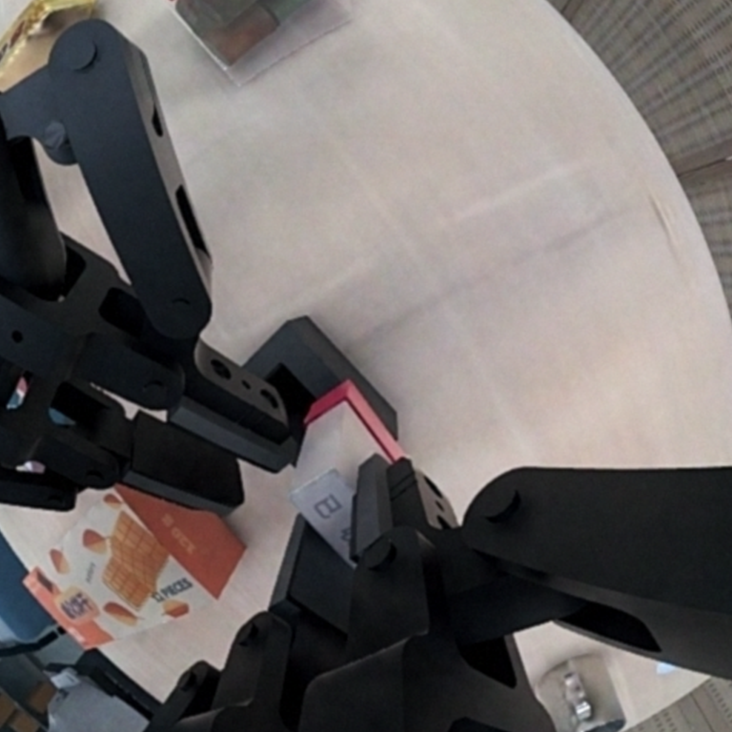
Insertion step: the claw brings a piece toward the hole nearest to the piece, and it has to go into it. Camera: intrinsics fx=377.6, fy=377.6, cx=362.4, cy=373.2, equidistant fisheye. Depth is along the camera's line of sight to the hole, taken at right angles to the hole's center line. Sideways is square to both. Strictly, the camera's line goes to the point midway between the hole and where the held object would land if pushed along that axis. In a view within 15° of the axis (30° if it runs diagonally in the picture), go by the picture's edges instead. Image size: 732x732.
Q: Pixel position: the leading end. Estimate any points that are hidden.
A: [359, 431]
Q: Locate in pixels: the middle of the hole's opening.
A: [297, 412]
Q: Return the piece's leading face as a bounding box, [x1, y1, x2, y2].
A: [311, 378, 406, 479]
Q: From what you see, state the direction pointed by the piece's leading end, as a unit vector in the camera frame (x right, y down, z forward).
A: [0.01, -0.21, 0.98]
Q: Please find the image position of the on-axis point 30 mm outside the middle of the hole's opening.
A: [277, 437]
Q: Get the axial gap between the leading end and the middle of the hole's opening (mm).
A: 17.2 mm
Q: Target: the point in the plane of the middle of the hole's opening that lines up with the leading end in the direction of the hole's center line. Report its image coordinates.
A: [363, 417]
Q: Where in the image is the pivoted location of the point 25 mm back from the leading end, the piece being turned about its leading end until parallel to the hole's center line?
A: [353, 459]
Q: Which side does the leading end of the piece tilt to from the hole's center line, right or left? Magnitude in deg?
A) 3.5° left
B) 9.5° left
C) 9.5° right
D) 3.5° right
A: A
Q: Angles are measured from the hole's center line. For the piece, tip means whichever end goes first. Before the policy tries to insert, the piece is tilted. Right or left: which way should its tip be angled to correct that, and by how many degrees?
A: Right, 3.5 degrees
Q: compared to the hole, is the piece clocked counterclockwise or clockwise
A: clockwise
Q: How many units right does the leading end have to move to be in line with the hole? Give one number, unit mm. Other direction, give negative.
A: -26.1
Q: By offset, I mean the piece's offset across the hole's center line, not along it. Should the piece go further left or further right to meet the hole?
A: left
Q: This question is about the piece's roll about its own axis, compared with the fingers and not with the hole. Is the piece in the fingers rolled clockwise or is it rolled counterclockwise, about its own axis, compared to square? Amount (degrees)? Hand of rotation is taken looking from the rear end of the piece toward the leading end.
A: Clockwise, 7.2°
